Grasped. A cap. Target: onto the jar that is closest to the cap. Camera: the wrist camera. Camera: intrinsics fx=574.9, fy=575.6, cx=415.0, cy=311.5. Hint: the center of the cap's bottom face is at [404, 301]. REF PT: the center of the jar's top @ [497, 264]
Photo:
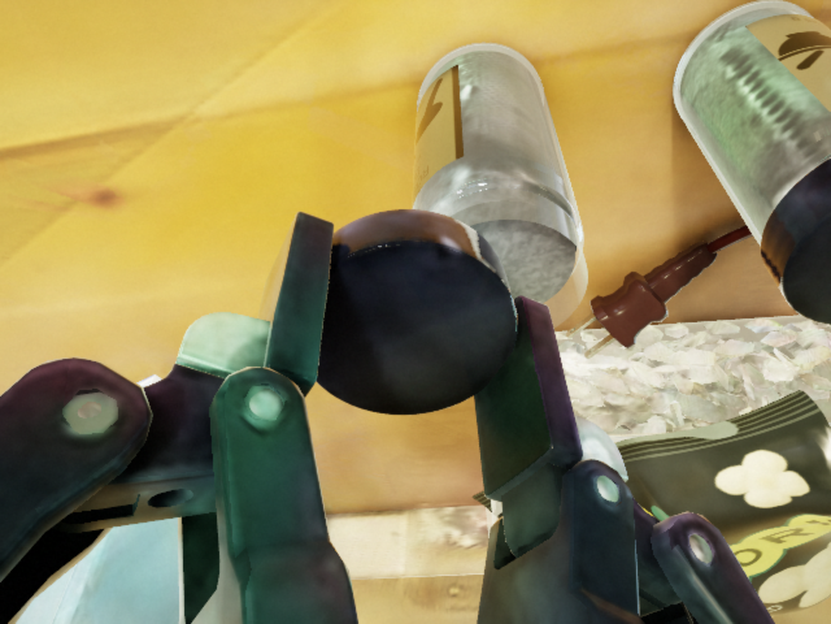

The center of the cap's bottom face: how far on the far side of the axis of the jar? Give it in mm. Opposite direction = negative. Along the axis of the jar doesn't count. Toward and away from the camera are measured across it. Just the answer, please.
-4.6

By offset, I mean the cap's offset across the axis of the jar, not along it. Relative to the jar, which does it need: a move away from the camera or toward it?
away

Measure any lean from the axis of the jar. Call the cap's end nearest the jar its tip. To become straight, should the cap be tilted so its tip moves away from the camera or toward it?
It should be tilted so its tip moves toward the camera.

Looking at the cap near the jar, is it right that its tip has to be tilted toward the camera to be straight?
Yes

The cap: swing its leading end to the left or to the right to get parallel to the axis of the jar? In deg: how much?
Right, 5 deg

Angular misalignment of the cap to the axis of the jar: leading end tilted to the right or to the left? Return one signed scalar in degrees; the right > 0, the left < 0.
-5
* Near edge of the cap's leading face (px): [394, 208]
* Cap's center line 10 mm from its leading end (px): [406, 330]
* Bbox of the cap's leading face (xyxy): [301, 208, 507, 376]
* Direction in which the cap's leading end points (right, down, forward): [-0.05, -0.60, 0.80]
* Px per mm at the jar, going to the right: 4.2
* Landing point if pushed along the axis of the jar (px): [407, 253]
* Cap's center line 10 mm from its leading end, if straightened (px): [403, 336]
